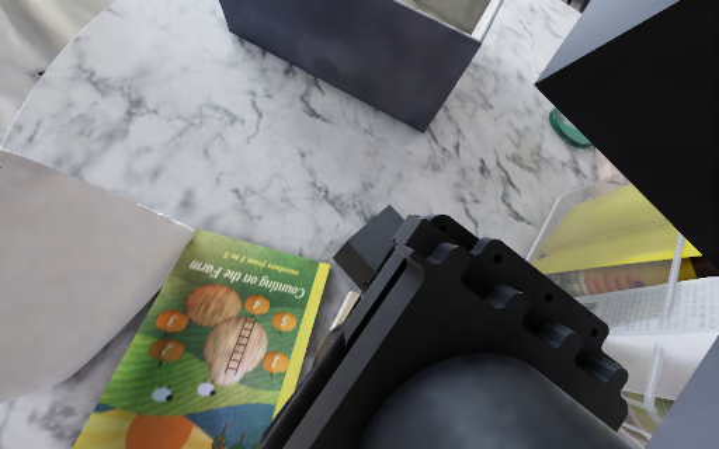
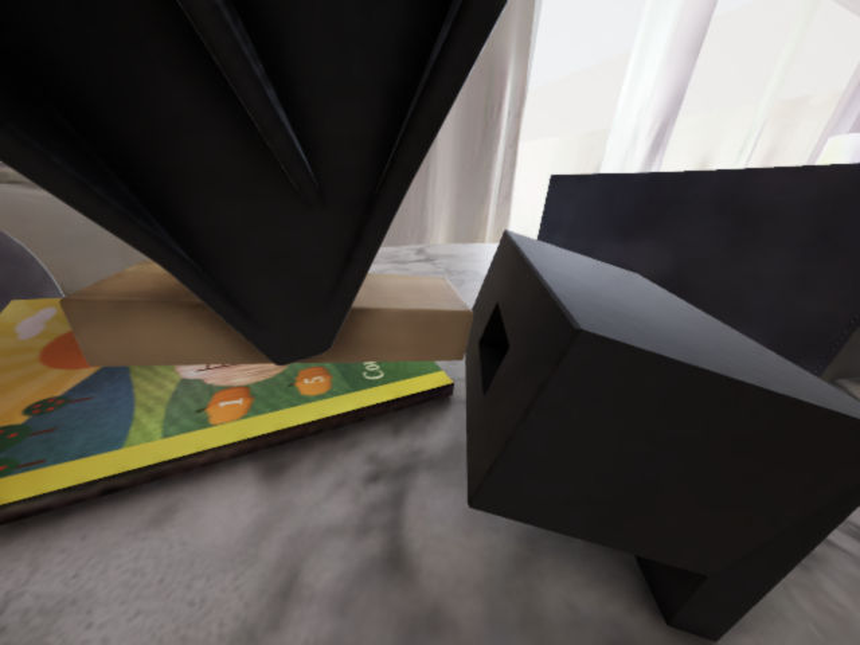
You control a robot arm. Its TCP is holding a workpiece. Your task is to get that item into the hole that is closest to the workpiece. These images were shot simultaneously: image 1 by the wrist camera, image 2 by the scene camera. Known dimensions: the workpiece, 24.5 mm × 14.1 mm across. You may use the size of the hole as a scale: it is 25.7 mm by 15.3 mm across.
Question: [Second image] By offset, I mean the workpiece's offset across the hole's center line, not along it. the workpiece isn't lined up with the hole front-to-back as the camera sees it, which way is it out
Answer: back, away from the camera
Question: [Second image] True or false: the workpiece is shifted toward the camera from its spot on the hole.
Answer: False
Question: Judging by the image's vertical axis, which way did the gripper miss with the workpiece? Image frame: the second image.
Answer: Up
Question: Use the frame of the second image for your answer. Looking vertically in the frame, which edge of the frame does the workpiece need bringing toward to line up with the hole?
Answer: The bottom edge
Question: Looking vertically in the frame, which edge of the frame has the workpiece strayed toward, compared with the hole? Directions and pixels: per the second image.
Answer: The top edge
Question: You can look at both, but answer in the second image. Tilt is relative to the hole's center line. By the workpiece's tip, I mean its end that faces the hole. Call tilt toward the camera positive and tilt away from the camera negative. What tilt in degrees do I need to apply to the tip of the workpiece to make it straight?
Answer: +13°
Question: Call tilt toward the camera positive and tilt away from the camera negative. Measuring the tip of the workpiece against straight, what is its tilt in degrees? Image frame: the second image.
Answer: -13°
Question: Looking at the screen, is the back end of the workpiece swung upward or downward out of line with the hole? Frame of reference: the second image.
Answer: downward
